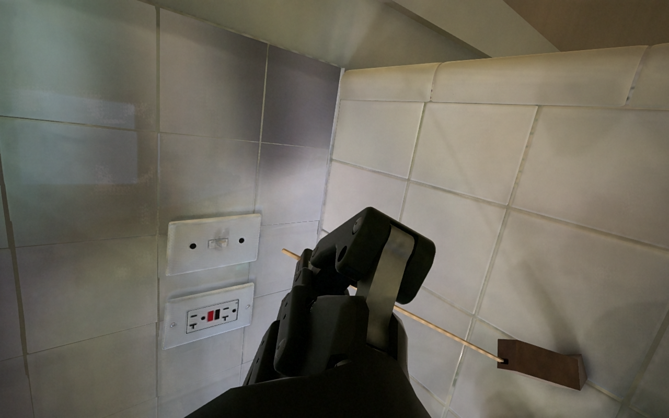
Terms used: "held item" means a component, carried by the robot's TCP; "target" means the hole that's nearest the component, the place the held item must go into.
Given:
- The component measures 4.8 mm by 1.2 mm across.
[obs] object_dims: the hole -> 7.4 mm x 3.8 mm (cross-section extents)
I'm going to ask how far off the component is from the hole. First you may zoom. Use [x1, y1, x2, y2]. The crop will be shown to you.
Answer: [440, 310, 540, 410]
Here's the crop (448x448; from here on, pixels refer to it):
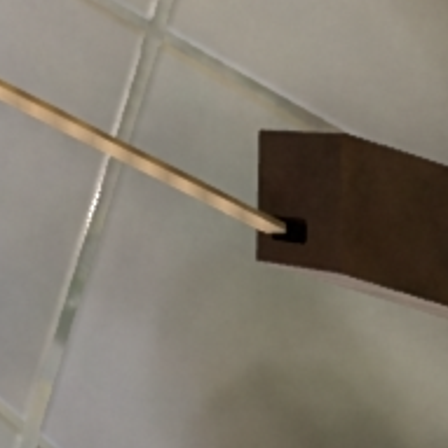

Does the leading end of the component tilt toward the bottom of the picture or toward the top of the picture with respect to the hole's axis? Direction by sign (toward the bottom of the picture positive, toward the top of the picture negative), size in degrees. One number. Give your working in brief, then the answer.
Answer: Leading end at (275, 228)
50 mm back along its center line: (30, 105)
If it were straight, that would be at (3, 144)
The difference has a component of 45.5 px toward the top of the picture
At about 6.73 px/mm, that's 45.5 / 6.73 = 6.8 mm
Its back end leans asin(6.8 / 50) = 8° that way, so its leading end points toward the bottom of the picture
=> 8

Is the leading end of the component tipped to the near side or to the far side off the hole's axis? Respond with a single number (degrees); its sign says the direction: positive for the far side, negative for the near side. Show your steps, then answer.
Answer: Leading end at (275, 228)
50 mm back along its center line: (30, 105)
If it were straight, that would be at (3, 144)
The difference has a component of 16.7 px to the near side
At about 3.84 px/mm, that's 16.7 / 3.84 = 4.3 mm
Its back end leans asin(4.3 / 50) = 5° that way, so its leading end points to the far side
=> 5

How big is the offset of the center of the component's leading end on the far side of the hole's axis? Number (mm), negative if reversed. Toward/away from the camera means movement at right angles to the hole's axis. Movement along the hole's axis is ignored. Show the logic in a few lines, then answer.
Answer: Leading end at (275, 228), hole at (288, 229)
Gap along the axis ≈ 2.5 mm
Pushed straight in, it lands at (288, 232)
Its miss has a component of 0.3 px to the near side
Scale that way ≈ 4.94 px/mm
Offset = 0.3 / 4.94 = 0.1 mm
=> -0.1
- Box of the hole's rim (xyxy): [271, 214, 306, 244]
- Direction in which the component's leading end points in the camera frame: [0.86, 0.48, 0.18]
